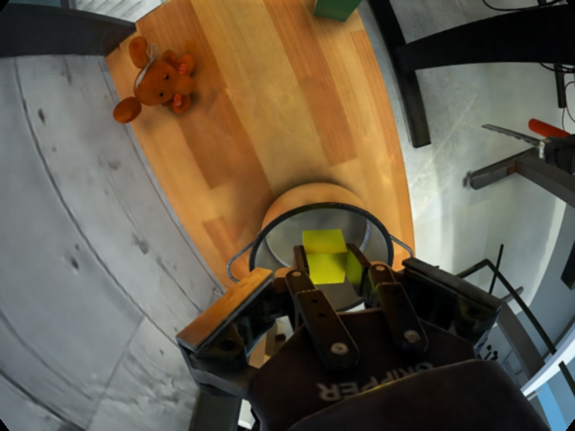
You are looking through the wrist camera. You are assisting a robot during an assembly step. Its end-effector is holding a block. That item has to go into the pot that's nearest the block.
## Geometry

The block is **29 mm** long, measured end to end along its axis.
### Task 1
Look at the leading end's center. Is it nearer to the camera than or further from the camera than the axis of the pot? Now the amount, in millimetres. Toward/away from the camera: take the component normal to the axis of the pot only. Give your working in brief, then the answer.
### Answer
Leading end at (321, 244), pot at (323, 270)
Gap along the axis ≈ 2.9 mm
Pushed straight in, it lands at (320, 242)
Its miss has a component of 27.8 px nearer to the camera
Scale that way ≈ 0.93 px/mm
Offset = 27.8 / 0.93 = 29.9 mm
Answer: nearer, 29.9 mm
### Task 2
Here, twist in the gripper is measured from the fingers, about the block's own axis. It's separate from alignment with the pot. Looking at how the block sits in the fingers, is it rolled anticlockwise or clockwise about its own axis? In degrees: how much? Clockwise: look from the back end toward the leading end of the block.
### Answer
anticlockwise, 1°
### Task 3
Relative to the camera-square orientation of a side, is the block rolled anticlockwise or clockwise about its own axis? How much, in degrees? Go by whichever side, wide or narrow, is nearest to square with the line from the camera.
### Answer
clockwise, 10°
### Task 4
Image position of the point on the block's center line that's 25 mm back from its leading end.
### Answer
(324, 265)
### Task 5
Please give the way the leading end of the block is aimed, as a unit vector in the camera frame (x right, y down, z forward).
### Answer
[0.02, -0.48, 0.88]
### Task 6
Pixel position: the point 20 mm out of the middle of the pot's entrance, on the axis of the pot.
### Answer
(325, 286)
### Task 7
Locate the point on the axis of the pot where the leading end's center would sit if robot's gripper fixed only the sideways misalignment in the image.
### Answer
(323, 272)
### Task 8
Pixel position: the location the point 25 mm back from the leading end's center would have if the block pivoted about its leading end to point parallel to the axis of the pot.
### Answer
(324, 265)
